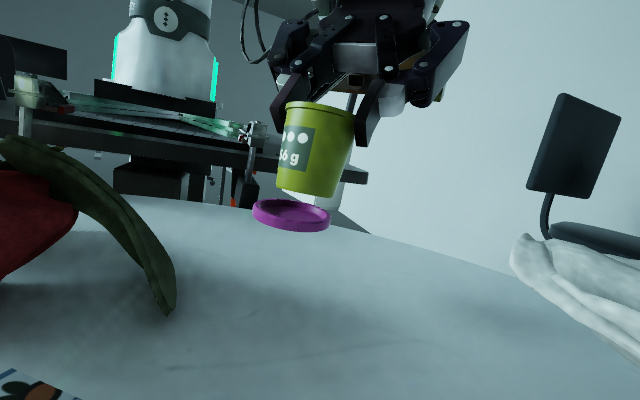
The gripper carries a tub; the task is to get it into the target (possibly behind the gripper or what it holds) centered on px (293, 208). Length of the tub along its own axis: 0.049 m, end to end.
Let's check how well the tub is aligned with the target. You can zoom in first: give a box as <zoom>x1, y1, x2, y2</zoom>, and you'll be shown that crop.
<zoom>190, 60, 390, 260</zoom>
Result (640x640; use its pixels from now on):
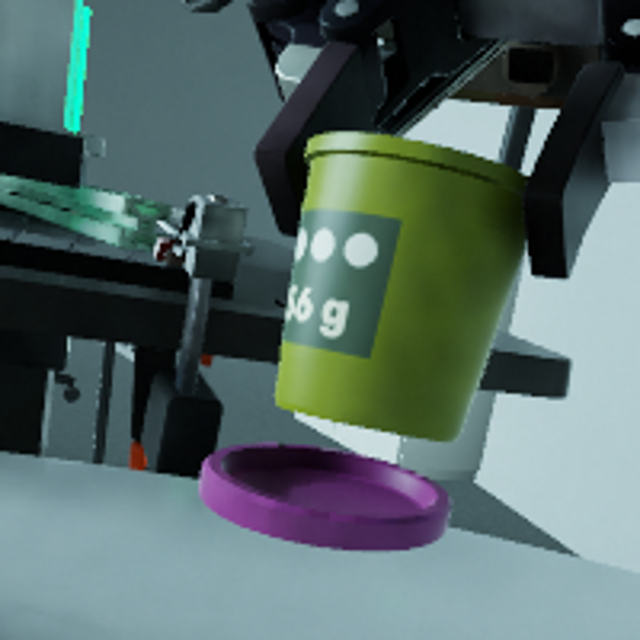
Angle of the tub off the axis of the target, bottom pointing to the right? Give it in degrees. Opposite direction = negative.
-2
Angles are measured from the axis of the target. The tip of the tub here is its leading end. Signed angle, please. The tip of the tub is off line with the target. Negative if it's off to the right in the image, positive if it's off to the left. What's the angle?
2°
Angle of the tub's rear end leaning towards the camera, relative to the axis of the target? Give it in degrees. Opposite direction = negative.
-8
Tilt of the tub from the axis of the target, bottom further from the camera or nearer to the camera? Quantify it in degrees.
8 degrees nearer
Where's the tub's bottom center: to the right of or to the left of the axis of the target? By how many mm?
5.2 mm right
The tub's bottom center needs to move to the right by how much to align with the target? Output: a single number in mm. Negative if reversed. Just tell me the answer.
-5.2
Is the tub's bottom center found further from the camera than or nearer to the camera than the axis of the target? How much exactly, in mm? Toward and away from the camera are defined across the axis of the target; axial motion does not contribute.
Hard to tell from this view: probably between 3.0 mm nearer and 8.0 mm further. I'd look again from closer, or from another side.
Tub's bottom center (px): [367, 422]
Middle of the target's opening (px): [330, 476]
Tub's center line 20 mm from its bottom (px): [387, 322]
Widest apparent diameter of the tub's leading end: 189 px
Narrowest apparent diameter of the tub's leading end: 12 px
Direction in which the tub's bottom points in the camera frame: [-0.20, 0.98, 0.08]
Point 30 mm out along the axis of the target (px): [356, 328]
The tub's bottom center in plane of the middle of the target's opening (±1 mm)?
No
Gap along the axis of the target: 12.3 mm
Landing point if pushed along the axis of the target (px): [356, 482]
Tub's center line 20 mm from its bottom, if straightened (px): [384, 321]
